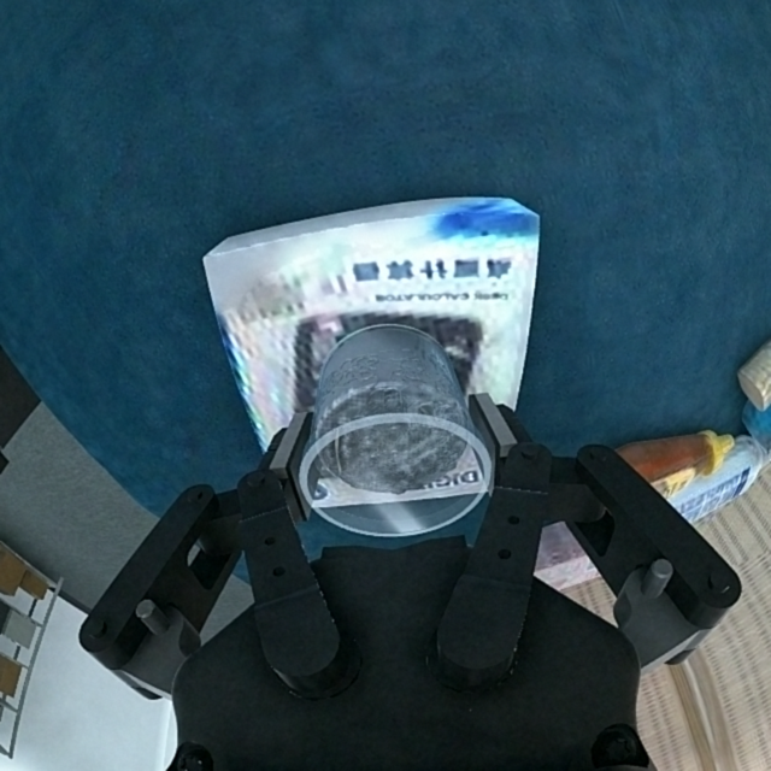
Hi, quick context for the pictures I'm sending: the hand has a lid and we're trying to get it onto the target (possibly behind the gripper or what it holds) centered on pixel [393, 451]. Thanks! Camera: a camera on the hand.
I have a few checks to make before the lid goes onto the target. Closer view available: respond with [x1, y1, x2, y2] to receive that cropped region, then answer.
[180, 290, 480, 590]
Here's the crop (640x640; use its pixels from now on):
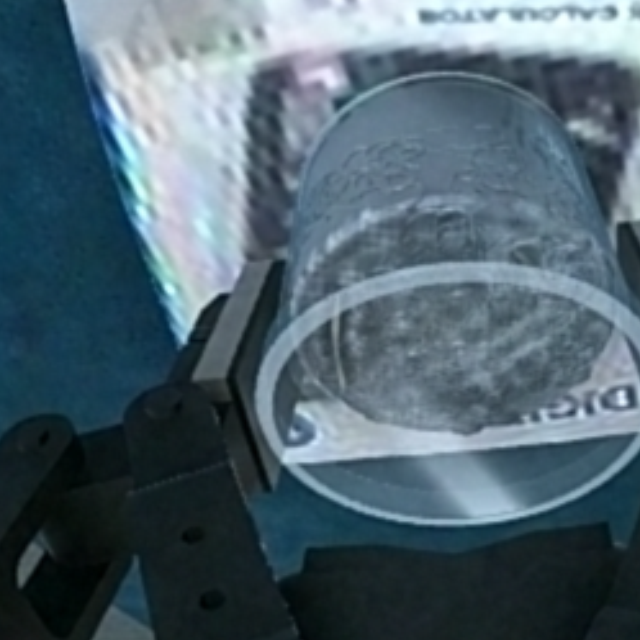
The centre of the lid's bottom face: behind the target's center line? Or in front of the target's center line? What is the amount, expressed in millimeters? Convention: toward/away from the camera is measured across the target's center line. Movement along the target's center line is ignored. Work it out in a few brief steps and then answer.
Leading end at x=460, y=385, target at x=455, y=342
Gap along the axis ≈ 11.4 mm
Pushed straight on, it lands at x=455, y=332
Its miss has a component of 10.6 px toward the viewer
Scale that way ≈ 4.38 px/mm
Offset = 10.6 / 4.38 = 2.4 mm
Answer: 2.4 mm in front
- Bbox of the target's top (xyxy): [275, 195, 630, 451]
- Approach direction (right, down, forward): [-0.05, -0.58, 0.81]
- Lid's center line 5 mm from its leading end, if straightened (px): x=462, y=410
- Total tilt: 2°
